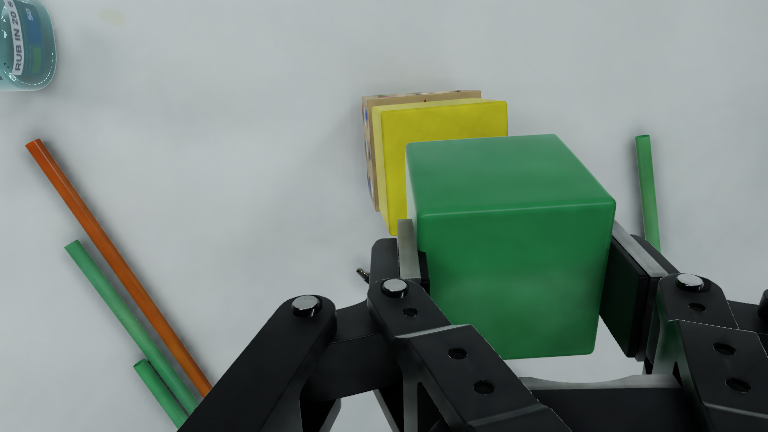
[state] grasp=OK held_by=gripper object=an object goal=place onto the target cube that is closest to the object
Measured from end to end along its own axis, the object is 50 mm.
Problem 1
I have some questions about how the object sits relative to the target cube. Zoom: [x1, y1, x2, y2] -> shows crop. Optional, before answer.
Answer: [370, 80, 670, 380]
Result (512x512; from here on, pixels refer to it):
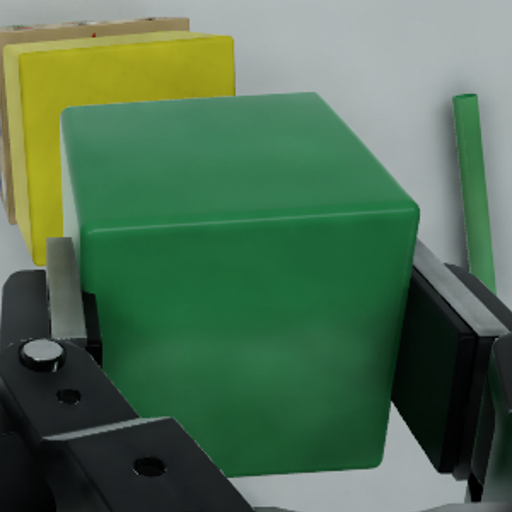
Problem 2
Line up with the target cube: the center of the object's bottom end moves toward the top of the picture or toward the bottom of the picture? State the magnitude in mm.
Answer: 7.0 mm up
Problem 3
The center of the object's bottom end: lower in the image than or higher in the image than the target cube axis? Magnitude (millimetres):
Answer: 7.0 mm lower
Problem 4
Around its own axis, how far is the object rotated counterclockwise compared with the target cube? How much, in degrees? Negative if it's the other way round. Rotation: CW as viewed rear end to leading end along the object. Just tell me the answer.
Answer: -1
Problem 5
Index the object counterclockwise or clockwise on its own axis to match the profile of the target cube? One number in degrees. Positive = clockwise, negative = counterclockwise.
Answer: -1
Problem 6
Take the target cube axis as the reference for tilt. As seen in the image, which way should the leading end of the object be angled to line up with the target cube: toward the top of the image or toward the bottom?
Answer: bottom
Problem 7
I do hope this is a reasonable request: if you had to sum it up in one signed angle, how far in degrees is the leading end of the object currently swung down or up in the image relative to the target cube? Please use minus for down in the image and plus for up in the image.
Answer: +15°
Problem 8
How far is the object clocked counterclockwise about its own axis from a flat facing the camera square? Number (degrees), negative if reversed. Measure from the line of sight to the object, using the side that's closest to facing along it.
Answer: -21
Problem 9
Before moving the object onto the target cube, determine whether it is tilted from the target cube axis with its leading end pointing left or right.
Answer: Right
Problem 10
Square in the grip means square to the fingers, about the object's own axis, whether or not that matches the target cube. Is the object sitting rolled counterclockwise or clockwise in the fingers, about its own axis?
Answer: Counterclockwise
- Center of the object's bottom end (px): (186, 212)
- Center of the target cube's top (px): (132, 153)
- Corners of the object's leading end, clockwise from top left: (59, 103), (319, 88), (298, 309), (67, 323)
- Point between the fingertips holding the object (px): (217, 284)
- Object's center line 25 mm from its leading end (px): (211, 275)
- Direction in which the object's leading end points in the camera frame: [-0.03, -0.46, 0.89]
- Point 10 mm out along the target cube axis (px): (142, 160)
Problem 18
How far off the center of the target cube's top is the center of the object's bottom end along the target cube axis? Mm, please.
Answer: Can't tell exactly from nearly end-on: roughly 21 to 44 mm. A side view would settle it.
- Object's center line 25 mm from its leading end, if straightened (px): (222, 241)
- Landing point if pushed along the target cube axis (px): (149, 183)
